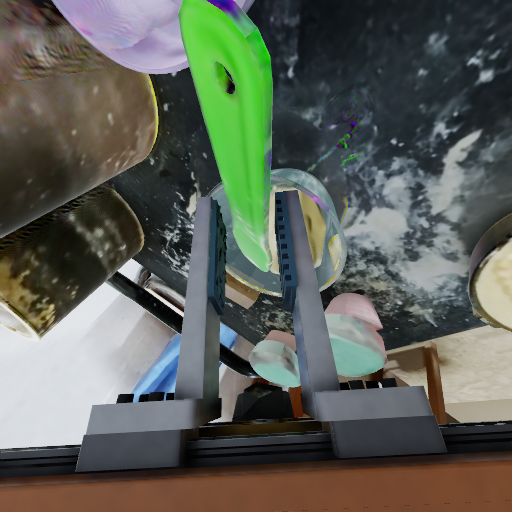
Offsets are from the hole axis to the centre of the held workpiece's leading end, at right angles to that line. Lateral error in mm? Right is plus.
10.8 mm

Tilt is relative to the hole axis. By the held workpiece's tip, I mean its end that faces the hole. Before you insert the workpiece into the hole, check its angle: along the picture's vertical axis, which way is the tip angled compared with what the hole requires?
Up

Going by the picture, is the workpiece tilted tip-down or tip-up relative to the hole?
tip-up

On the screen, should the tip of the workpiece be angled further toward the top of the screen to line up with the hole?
No

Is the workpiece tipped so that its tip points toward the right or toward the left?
Its tip points toward the right.

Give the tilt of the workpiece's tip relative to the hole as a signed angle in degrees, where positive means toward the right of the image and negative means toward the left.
+10°

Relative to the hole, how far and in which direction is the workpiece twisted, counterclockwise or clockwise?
It's twisted 12° clockwise.
